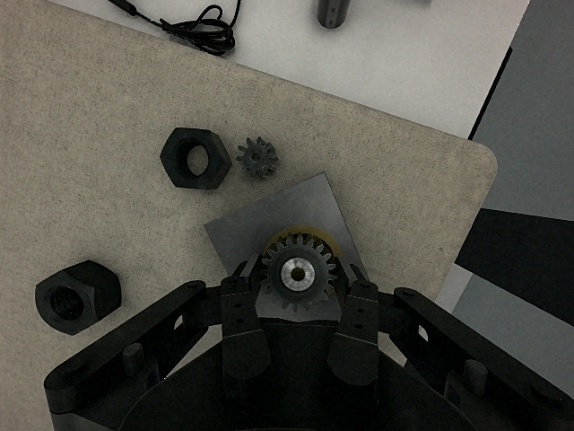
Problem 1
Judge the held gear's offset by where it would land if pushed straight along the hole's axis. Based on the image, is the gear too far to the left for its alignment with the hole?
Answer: Yes
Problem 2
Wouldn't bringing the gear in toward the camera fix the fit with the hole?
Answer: No
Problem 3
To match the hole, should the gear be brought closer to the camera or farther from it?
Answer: Farther
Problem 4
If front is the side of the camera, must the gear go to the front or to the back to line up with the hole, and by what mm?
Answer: To the back, 2.2 mm.
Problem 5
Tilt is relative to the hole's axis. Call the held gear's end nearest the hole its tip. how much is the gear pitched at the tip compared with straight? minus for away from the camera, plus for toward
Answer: -5°
